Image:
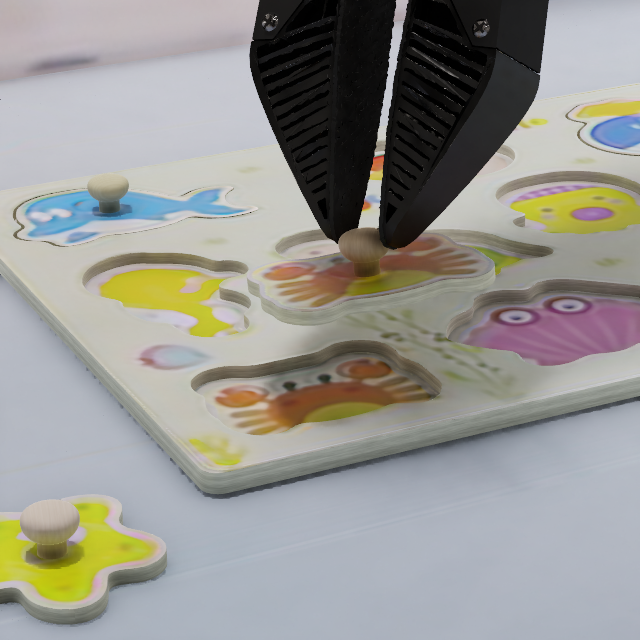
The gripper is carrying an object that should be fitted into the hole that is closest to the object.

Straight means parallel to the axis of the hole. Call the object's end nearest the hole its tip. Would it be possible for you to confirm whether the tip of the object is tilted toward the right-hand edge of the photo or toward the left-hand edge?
It is tilted toward the right-hand edge.

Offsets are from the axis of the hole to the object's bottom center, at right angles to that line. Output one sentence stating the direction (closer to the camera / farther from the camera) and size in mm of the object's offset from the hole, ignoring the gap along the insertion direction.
The object is 5 mm farther from the camera.

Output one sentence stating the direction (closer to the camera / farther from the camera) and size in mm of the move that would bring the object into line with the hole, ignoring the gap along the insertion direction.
Move it 5 mm closer to the camera.

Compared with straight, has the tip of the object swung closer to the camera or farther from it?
closer

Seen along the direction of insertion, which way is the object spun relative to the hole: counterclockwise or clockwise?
It's spun clockwise.

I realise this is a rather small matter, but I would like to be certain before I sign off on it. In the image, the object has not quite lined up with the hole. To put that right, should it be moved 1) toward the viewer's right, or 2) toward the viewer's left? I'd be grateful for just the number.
2

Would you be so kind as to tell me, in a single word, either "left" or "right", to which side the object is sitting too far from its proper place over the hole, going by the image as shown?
right
